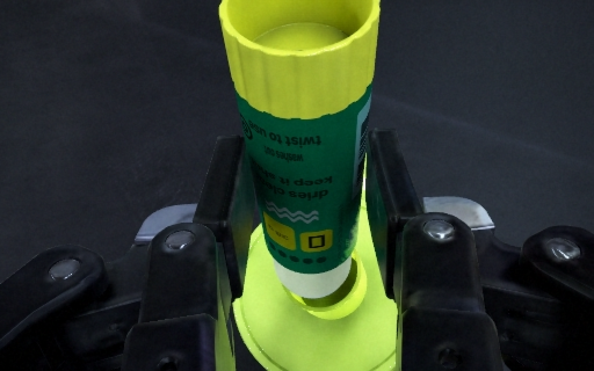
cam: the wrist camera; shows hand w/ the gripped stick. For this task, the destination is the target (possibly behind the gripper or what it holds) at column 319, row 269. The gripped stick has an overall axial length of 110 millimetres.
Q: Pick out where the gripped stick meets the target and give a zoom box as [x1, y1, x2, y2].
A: [110, 61, 420, 371]
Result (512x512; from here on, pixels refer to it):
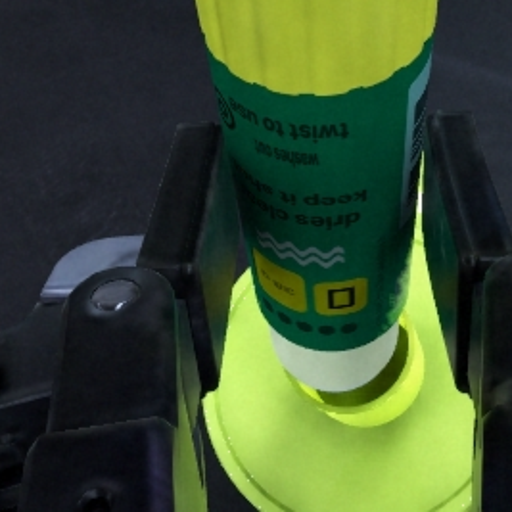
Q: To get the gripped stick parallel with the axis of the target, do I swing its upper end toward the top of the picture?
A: No
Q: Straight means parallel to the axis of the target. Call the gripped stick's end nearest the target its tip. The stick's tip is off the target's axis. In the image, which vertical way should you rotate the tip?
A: Up
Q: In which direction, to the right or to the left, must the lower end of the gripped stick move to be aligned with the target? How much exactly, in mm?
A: 1.5 mm right
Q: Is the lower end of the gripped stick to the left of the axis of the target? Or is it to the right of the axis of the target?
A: Left
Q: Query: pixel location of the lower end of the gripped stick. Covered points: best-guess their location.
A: (334, 339)
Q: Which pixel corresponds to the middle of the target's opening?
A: (346, 344)
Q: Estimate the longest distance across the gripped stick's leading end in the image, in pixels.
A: 114
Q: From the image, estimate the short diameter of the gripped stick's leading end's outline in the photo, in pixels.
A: 103
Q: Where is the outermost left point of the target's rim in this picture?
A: (285, 346)
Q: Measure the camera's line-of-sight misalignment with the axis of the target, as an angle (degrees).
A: 15
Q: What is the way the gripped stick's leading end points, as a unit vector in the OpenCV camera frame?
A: [0.05, 0.58, 0.81]
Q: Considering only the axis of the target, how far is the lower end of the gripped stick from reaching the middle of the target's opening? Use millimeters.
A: Hard to tell when looking along the axis: probably 1 to 21 mm. A side view would help.
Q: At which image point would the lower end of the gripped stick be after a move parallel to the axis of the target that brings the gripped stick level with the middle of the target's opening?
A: (339, 345)
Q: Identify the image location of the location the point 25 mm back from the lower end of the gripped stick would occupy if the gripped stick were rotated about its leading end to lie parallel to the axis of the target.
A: (311, 313)
